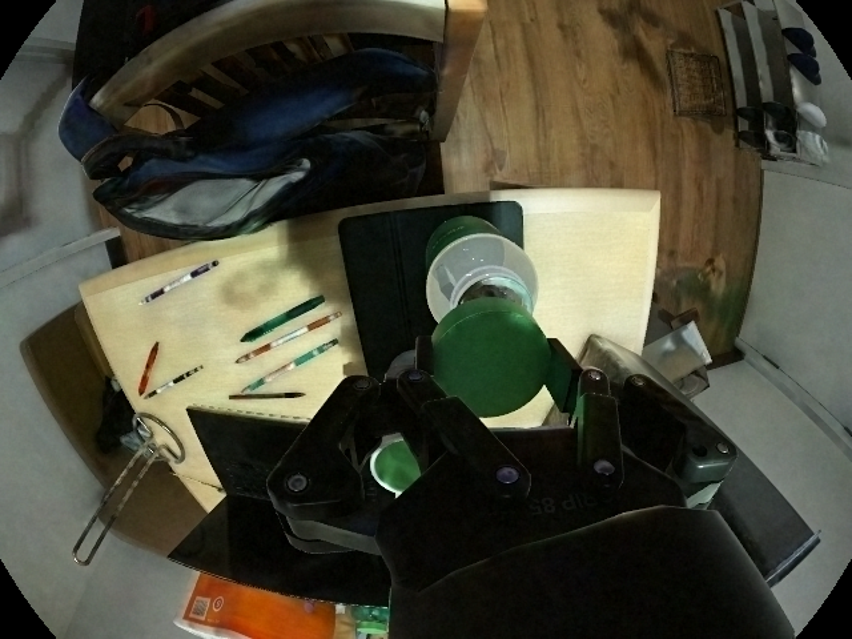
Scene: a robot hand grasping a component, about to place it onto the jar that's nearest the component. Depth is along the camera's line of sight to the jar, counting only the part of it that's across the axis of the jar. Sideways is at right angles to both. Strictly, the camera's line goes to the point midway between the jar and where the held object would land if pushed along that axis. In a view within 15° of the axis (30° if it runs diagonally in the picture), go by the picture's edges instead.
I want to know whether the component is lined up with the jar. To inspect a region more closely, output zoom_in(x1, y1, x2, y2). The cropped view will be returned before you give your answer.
zoom_in(390, 260, 570, 440)
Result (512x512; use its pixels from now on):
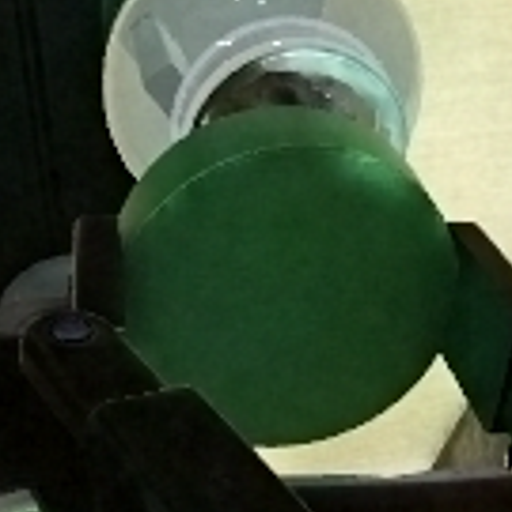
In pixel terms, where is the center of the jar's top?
(299, 156)
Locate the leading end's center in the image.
(275, 261)
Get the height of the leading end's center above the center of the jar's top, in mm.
33
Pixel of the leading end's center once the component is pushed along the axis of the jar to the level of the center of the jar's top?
(248, 183)
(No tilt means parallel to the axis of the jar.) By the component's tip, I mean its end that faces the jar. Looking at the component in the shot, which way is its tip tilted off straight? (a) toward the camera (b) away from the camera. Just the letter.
b
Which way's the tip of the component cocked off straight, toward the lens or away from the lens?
Away
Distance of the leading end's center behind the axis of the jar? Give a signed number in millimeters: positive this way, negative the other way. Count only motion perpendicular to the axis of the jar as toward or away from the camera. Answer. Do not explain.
1
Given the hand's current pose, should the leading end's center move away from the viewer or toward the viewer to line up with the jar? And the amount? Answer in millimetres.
1 mm toward
